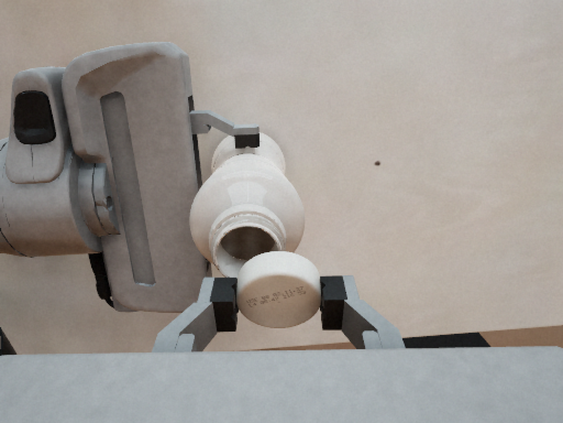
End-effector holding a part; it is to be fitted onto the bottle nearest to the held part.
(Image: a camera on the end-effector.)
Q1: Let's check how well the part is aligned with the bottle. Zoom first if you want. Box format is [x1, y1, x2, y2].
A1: [140, 130, 380, 370]
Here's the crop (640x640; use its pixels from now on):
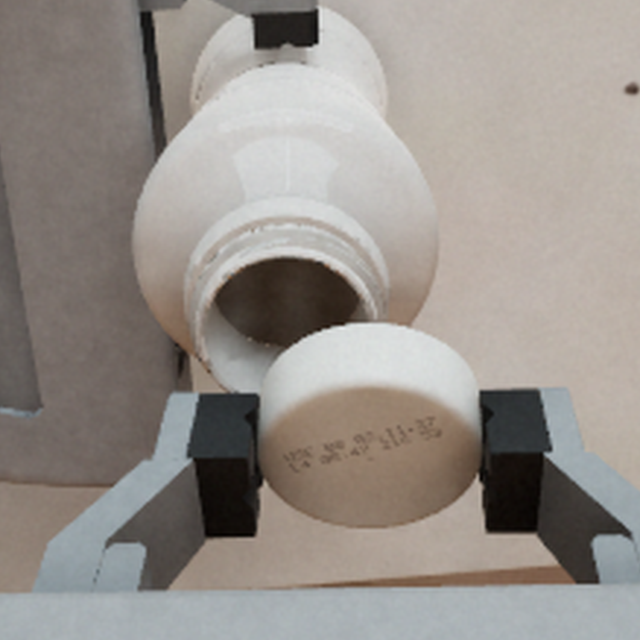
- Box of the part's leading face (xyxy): [260, 321, 478, 475]
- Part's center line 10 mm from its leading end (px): [370, 447]
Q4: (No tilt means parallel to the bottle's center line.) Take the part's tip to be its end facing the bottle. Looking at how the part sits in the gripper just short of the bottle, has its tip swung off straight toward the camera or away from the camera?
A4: Its tip has swung 15° toward the camera.
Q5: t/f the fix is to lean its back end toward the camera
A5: true
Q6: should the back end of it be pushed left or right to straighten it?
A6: right
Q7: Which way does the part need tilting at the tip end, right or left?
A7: Left
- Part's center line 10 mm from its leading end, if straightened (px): [374, 435]
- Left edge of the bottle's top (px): [194, 341]
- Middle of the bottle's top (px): [287, 334]
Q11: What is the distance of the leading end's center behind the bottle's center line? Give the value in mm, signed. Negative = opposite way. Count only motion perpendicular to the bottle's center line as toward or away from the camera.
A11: 9
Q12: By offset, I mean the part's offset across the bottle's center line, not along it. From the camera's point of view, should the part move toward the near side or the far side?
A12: Toward the near side.
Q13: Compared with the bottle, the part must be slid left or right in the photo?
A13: Left
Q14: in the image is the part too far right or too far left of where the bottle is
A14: too far right
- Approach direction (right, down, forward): [-0.08, -0.36, 0.93]
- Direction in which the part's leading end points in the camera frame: [-0.01, -0.59, 0.81]
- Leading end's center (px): [370, 403]
